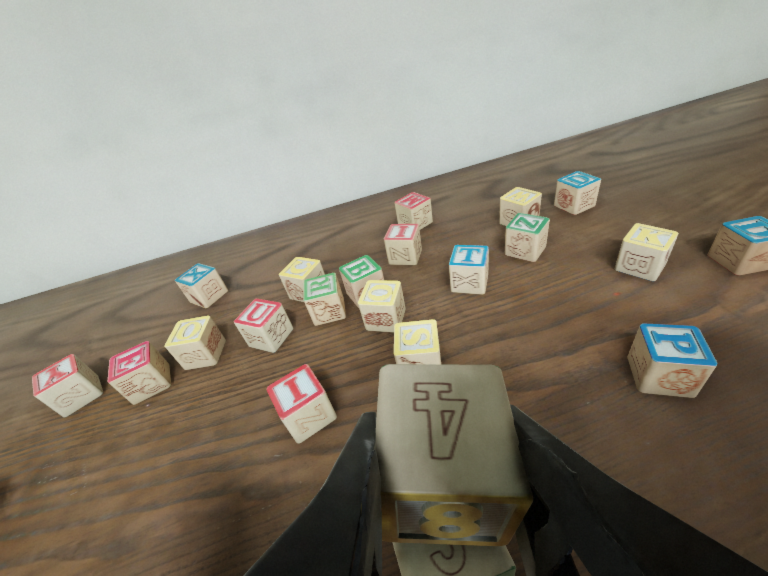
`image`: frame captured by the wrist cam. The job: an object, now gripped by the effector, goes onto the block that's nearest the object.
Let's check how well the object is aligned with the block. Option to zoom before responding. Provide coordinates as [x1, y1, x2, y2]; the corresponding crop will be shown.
[340, 336, 580, 576]
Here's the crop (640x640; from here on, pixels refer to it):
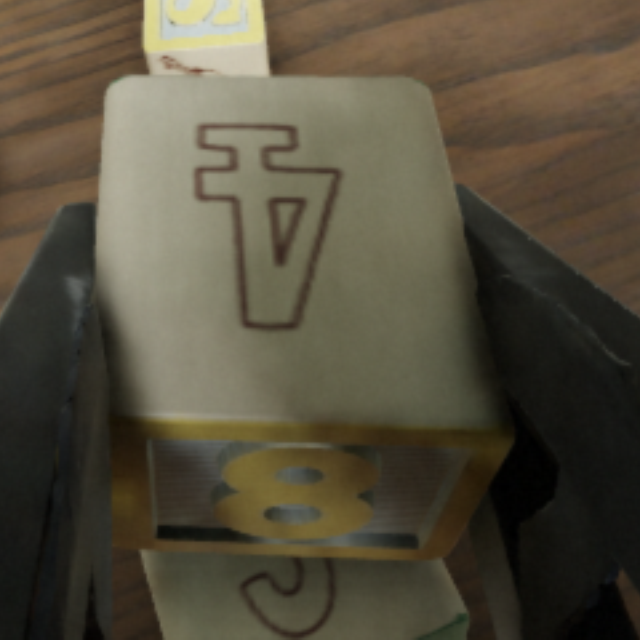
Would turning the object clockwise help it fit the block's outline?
No.
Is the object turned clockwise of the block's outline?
Yes.
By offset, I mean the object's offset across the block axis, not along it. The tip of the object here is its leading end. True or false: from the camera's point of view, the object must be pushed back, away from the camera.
False
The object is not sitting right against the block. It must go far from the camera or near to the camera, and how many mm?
Near to the camera, by 5 mm.
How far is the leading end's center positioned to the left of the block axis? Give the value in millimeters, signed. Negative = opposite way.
-2
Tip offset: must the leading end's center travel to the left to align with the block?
Yes
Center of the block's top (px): (271, 508)
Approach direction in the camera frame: [0.17, 0.76, 0.63]
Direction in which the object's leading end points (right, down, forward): [0.05, 0.76, 0.64]
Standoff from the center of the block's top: 20 mm
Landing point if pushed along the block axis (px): (276, 453)
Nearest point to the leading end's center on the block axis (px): (256, 440)
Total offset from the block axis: 6 mm
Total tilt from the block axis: 7 degrees
